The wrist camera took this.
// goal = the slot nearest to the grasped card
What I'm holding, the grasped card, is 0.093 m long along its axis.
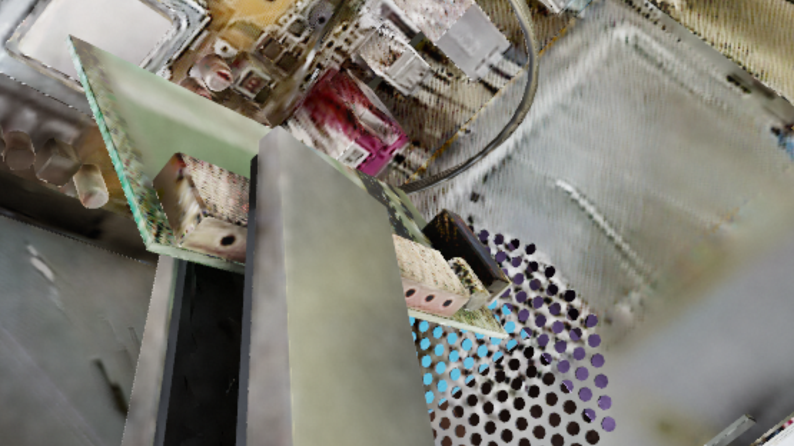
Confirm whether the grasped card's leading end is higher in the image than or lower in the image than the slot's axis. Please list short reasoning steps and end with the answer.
Leading end at [461, 248], slot at [544, 266]
Gap along the axis ≈ 66.3 mm
Pushed straight in, it lands at [564, 309]
Its miss has a component of 45.2 px down in the image
Scale that way ≈ 3.17 px/mm
Offset = 45.2 / 3.17 = 14.3 mm
Answer: lower

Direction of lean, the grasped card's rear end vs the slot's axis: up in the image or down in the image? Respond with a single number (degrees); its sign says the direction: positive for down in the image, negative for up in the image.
3

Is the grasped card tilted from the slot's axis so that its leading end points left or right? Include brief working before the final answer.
Leading end at [461, 248]
50 mm back along its center line: [321, 191]
If it were straight, that would be at [333, 173]
The difference has a component of 12.3 px left
At about 4.57 px/mm, that's 12.3 / 4.57 = 2.7 mm
Its rear end leans asin(2.7 / 50) = 3° that way, so its leading end points right
Answer: right

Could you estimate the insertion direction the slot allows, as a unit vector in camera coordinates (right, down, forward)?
[0.57, 0.31, 0.76]

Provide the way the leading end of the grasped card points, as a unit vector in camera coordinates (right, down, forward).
[0.62, 0.25, 0.75]
